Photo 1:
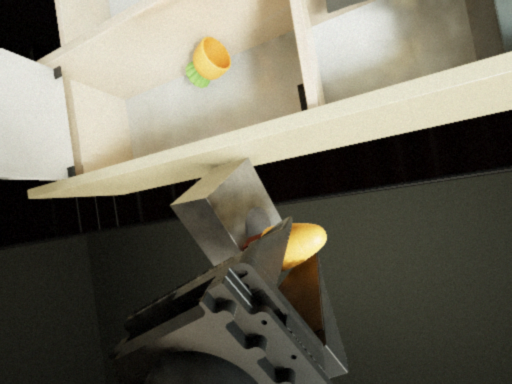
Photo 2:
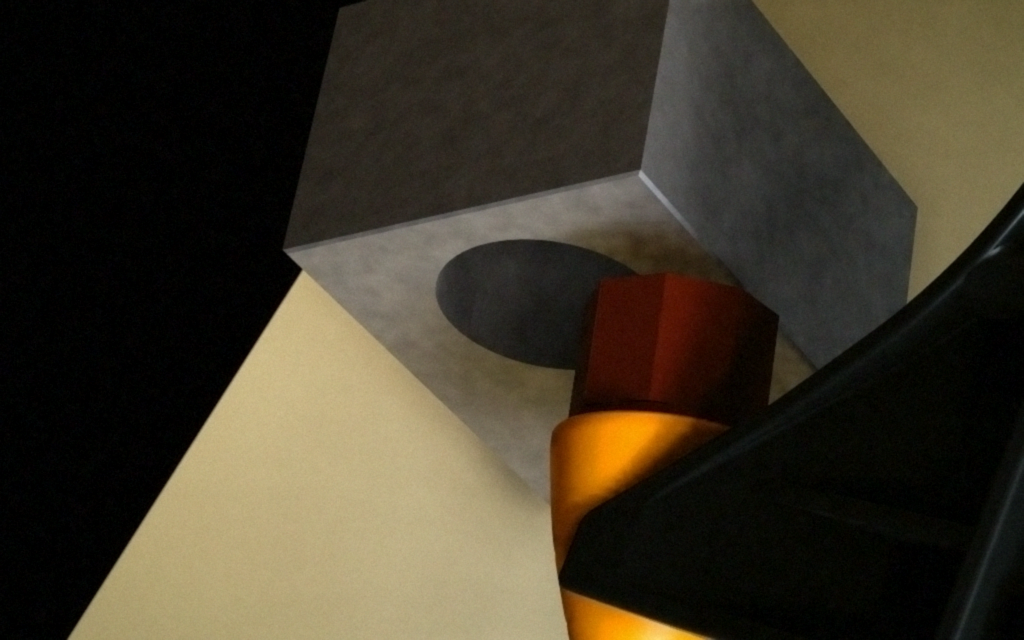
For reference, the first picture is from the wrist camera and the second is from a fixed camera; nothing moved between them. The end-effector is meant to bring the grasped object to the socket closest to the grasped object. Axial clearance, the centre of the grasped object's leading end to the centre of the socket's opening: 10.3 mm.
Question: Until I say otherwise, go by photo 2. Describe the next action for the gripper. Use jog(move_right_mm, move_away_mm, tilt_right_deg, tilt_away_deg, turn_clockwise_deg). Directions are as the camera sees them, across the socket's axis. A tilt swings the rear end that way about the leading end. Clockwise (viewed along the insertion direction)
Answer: jog(-21.3, 22.8, -2, -14, 0)
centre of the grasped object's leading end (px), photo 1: [255, 254]
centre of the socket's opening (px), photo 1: [259, 226]
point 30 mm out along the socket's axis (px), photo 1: [284, 225]
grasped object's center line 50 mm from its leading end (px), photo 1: [302, 240]
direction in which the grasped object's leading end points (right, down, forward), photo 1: [-0.69, 0.38, 0.61]
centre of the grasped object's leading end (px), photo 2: [681, 306]
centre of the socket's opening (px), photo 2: [550, 306]
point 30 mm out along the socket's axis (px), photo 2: [523, 458]
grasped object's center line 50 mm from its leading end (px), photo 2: [645, 606]
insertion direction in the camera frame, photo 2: [0.16, -0.83, 0.53]
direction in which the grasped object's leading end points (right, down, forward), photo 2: [0.13, -0.94, 0.31]
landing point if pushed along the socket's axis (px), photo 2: [690, 254]
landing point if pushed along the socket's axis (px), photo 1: [246, 254]
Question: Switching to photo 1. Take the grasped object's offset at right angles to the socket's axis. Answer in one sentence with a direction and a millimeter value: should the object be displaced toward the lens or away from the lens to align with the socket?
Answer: It should be displaced 18.6 mm away from the lens.
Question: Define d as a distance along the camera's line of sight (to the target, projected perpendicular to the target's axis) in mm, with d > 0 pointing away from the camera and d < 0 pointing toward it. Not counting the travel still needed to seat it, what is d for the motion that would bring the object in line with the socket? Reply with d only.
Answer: 18.6
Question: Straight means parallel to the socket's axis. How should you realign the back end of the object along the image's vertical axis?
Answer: Tilt it down
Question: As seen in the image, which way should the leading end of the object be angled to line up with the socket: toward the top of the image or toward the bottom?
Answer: top
